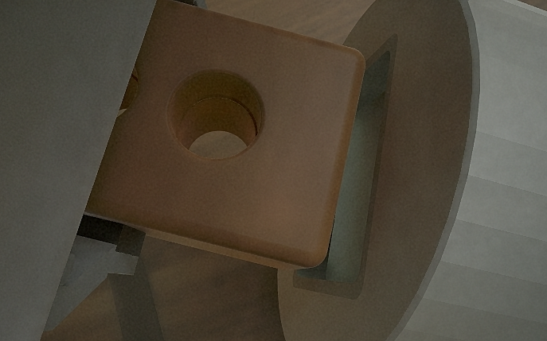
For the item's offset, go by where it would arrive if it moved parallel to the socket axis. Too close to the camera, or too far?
Too close.

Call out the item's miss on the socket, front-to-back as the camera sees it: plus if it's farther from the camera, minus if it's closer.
-5 mm

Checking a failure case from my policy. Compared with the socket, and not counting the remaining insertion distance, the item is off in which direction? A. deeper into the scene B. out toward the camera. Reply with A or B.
B

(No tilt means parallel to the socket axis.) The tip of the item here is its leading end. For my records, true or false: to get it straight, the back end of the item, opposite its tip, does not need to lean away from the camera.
True
